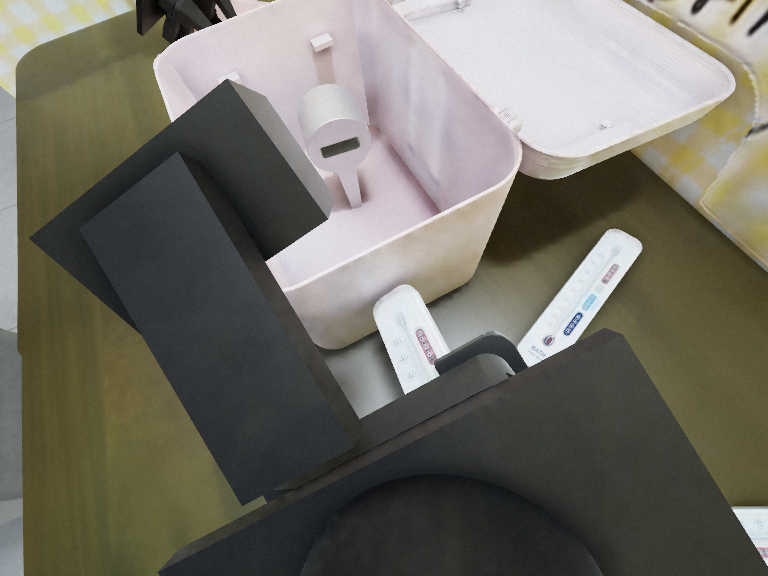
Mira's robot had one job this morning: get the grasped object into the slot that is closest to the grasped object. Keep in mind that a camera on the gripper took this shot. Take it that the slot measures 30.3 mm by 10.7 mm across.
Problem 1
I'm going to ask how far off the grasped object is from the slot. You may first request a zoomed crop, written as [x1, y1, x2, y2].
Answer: [180, 90, 520, 430]
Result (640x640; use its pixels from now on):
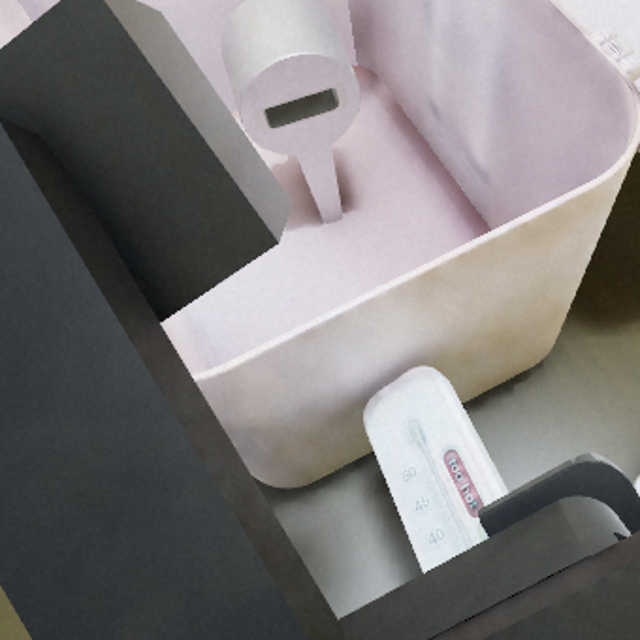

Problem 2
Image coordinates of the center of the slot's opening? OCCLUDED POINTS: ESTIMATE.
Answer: (302,108)

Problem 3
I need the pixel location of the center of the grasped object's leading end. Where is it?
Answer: (398,386)

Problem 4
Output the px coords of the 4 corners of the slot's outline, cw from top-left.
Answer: (262,109), (335,86), (340,107), (269,130)

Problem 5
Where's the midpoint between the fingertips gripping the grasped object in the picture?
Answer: (490,585)

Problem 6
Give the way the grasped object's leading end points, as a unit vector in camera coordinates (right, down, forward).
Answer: [-0.33, -0.73, 0.60]

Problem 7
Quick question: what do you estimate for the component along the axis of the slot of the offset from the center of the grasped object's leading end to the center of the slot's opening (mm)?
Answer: 126 mm

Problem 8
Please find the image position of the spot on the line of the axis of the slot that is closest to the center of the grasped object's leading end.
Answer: (398,384)

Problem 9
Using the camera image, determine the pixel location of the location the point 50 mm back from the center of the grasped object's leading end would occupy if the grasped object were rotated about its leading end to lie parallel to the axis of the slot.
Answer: (451,537)

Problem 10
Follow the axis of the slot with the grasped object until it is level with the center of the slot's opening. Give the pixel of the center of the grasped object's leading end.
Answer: (302,111)

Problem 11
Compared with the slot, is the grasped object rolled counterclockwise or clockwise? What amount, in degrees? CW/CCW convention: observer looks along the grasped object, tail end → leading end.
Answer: Counterclockwise, 22°

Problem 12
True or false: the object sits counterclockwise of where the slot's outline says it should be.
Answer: True.

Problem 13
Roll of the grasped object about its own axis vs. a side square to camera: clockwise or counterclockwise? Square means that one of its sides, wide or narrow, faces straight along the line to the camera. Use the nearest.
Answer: Counterclockwise

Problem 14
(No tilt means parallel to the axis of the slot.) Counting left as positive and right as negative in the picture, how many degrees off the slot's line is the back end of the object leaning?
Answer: -5°

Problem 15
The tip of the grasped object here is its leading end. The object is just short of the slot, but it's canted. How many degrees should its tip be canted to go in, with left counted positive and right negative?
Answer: -5°

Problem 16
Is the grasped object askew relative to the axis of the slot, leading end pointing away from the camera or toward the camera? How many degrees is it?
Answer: Away, 13°

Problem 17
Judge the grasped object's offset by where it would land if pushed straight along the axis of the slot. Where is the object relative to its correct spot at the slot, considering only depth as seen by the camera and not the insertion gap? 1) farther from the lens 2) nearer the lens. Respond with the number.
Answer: 1

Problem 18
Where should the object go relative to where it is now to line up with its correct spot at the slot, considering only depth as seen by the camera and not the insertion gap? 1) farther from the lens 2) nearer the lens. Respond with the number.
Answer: 2
